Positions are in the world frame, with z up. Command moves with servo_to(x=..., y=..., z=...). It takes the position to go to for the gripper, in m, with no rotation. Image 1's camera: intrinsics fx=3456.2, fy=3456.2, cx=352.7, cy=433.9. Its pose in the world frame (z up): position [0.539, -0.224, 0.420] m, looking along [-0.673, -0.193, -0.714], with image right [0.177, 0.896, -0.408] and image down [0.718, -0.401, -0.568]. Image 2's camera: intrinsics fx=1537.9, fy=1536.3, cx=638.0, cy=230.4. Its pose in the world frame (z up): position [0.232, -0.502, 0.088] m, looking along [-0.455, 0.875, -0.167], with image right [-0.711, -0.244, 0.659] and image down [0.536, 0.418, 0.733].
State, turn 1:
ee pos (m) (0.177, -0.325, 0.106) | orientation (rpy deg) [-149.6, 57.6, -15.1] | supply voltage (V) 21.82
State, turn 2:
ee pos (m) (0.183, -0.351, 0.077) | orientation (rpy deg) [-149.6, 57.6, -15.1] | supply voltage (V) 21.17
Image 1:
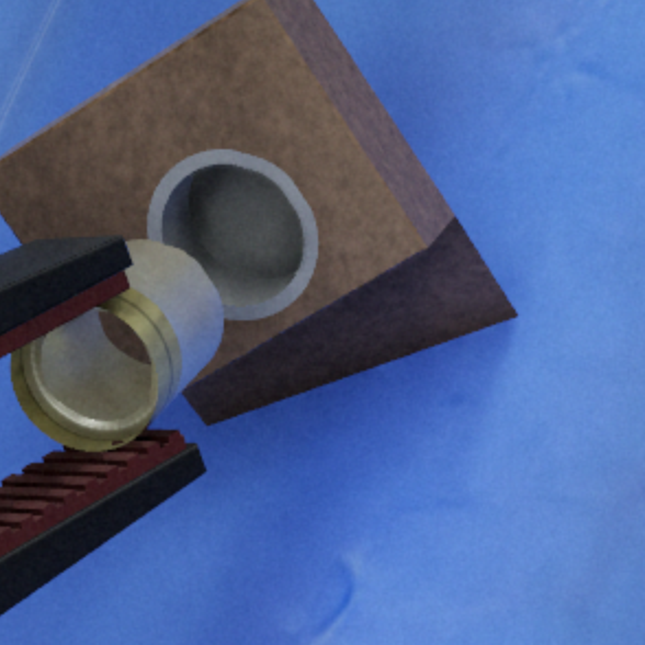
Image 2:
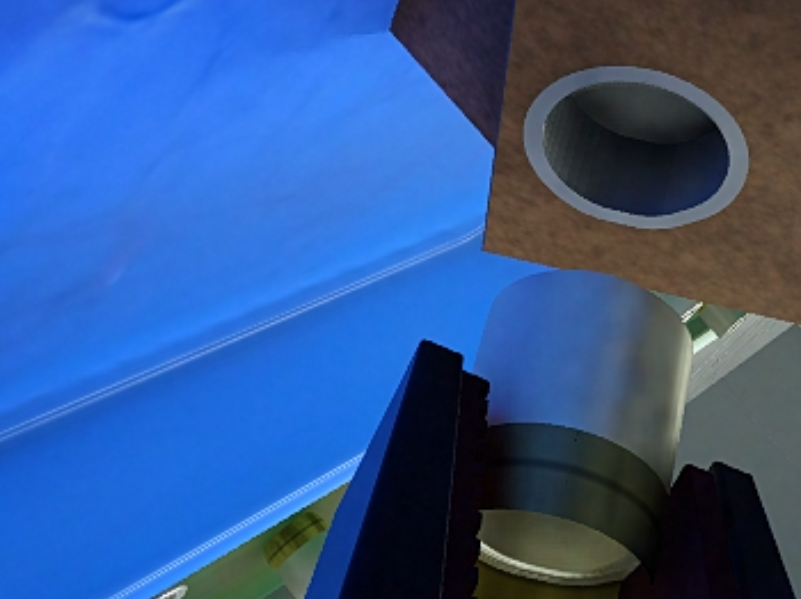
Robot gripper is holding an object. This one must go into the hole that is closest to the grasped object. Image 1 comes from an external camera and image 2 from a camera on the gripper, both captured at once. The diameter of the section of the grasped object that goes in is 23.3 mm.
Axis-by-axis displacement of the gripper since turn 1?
(0.006, -0.026, -0.029)

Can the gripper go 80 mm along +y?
servo_to(x=0.183, y=-0.271, z=0.077)
